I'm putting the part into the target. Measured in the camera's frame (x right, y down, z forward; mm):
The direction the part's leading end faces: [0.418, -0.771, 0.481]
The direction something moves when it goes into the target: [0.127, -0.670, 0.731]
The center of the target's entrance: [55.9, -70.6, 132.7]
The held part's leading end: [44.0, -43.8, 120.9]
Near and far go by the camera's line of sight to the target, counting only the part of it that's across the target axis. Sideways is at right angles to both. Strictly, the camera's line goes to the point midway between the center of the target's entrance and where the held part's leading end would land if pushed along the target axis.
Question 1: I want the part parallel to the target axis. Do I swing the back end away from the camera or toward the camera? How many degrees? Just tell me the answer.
Toward, 1°

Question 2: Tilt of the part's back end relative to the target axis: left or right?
Left

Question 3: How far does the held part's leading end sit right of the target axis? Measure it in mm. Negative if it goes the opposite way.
-13.8

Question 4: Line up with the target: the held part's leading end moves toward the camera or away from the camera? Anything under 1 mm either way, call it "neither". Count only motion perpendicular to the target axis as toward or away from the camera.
Toward
